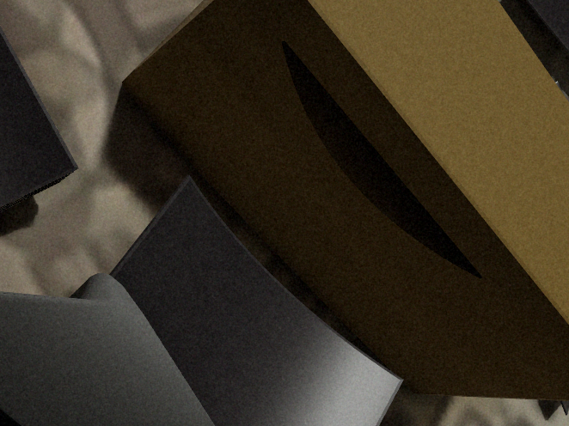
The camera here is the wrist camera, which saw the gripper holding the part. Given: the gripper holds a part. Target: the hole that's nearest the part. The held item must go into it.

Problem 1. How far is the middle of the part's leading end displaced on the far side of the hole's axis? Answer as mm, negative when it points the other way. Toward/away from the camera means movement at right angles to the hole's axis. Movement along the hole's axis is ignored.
1.8
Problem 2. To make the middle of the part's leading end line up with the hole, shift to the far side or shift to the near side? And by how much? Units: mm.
Near side, 1.8 mm
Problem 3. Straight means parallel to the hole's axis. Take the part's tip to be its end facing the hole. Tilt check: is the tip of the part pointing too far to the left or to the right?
left
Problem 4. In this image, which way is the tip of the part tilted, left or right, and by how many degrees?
Left, 2 degrees
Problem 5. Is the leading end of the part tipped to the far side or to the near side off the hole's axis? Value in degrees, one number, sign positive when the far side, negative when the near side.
-3
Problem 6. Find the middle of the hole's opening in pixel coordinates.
(370, 174)
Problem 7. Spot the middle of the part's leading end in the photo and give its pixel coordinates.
(294, 286)
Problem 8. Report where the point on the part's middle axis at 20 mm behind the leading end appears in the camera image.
(224, 394)
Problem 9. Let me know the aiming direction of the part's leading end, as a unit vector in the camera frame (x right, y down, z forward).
[0.52, -0.76, 0.39]
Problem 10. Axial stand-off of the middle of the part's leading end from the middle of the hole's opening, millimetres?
24.1 mm
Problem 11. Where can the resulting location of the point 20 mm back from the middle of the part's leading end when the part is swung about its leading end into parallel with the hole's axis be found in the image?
(221, 390)
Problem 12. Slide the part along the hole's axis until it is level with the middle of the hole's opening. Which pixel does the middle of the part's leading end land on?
(367, 180)
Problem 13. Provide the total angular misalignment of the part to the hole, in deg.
3°
